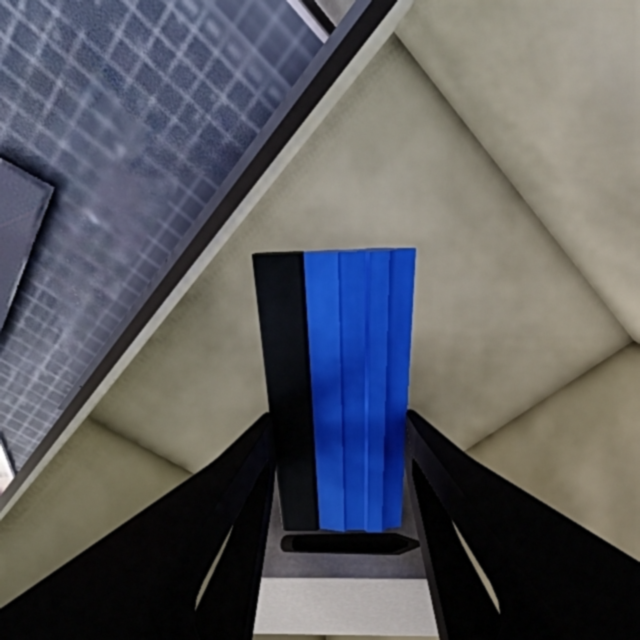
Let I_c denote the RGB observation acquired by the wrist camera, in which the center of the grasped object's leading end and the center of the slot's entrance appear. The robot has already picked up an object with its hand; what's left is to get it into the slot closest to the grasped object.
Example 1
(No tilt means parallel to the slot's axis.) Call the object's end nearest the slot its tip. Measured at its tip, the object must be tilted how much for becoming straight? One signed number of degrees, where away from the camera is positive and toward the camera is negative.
+7°
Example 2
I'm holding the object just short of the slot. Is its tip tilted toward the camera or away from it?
Toward the camera.
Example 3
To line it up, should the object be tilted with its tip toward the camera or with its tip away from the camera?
Tilt it 7° with its tip away from the camera.
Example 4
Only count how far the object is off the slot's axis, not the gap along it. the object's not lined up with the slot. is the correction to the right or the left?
to the right
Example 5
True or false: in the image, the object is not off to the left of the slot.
False
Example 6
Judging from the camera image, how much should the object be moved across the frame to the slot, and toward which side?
3 mm toward the right
